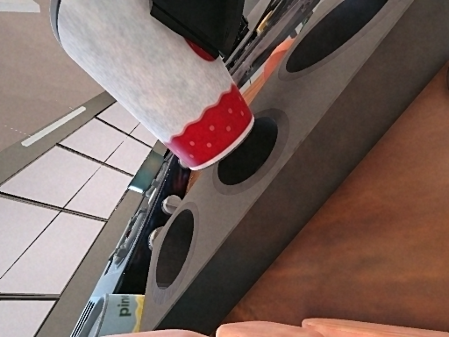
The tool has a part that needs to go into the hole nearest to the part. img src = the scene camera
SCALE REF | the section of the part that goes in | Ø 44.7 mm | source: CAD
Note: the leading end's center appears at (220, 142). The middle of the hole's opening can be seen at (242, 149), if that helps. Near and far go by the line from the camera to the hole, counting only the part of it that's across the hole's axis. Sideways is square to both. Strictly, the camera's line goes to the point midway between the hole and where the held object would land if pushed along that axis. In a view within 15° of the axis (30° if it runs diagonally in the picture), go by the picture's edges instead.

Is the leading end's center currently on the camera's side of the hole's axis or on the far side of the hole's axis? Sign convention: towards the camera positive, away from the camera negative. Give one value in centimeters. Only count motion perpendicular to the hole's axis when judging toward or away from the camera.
-0.16

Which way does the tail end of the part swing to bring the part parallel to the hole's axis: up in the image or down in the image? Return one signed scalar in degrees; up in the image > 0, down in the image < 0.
-14.5

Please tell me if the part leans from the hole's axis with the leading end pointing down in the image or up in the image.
Down
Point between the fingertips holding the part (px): (162, 75)
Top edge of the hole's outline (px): (267, 116)
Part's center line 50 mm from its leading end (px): (143, 45)
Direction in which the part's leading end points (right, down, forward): [0.59, 0.67, 0.46]
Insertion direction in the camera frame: [0.75, 0.47, 0.47]
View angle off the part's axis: 72.3 degrees
